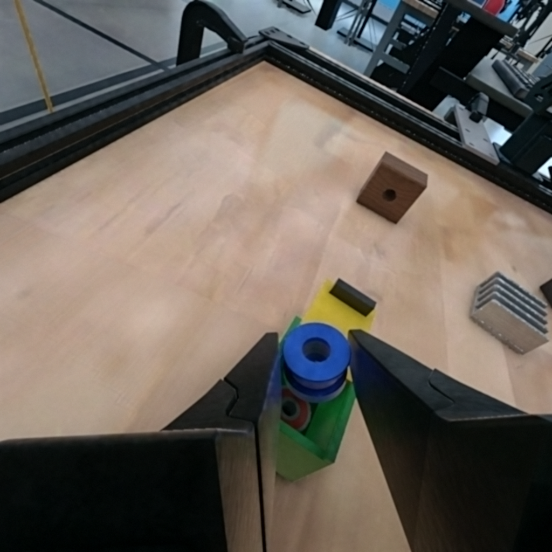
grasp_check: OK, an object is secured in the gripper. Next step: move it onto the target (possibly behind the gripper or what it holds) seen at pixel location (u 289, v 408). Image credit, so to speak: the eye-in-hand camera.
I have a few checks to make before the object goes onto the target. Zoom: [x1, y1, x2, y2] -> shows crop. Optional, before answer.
[240, 320, 390, 470]
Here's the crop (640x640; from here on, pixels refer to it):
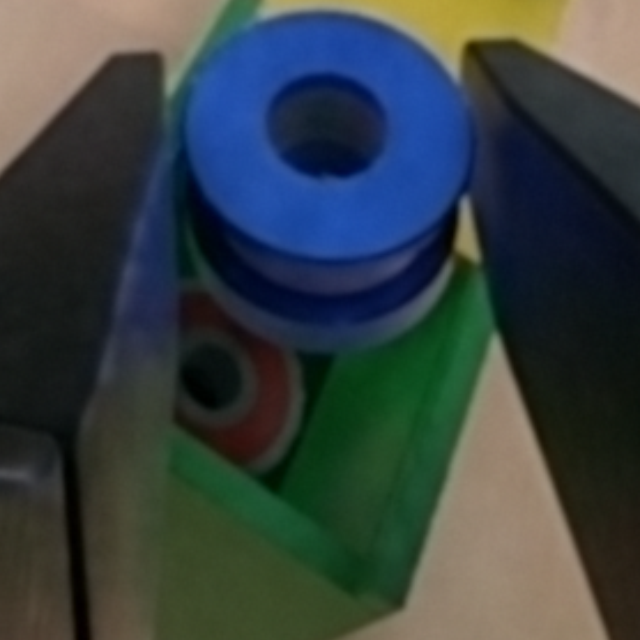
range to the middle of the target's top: 14.0 cm
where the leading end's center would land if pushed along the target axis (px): (170, 368)
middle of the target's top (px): (212, 376)
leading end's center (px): (320, 224)
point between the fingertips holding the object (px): (310, 103)
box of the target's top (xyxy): [114, 275, 306, 486]
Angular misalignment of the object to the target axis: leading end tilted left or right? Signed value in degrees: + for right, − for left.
+23
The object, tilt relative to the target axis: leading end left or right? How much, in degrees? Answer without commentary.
right, 23°
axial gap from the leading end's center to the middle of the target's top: 32.2 mm
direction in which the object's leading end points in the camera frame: [0.05, 0.69, 0.72]
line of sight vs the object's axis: 28°
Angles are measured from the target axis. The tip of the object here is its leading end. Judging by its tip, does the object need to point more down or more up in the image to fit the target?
up
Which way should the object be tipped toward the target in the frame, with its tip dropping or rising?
rising
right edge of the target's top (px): (306, 388)
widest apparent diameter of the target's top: 220 px
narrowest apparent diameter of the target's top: 183 px
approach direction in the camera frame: [-0.34, 0.62, 0.71]
